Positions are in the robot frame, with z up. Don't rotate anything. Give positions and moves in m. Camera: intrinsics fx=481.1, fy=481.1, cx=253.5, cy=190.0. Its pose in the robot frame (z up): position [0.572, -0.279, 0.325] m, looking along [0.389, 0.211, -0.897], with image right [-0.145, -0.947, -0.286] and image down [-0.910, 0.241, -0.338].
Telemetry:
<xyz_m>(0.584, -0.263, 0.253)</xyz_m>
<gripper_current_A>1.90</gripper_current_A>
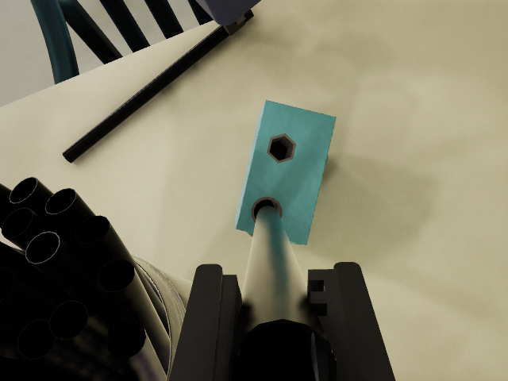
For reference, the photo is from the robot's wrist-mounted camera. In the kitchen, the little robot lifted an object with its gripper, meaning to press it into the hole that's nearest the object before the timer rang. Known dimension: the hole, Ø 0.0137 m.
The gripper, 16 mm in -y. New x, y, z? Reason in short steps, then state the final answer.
Now at (0.584, -0.263, 0.253)
Move by (0.000, -0.016, 0.000)
x: 0.584 + 0.000 = 0.584
y: -0.263 - 0.016 = -0.279
z: 0.253 + 0.000 = 0.253
Answer: (0.584, -0.279, 0.253)
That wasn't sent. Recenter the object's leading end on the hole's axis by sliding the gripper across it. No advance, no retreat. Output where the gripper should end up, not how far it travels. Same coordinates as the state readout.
(0.586, -0.263, 0.254)
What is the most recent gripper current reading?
1.90 A
